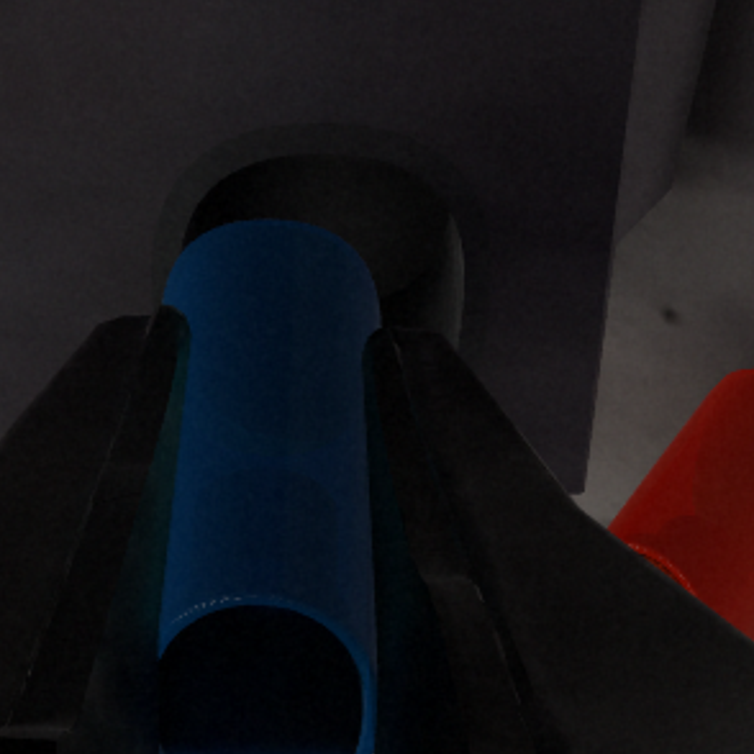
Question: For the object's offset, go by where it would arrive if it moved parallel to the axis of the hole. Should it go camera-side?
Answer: No.
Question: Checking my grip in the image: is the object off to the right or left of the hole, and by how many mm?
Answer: Left, 3.7 mm
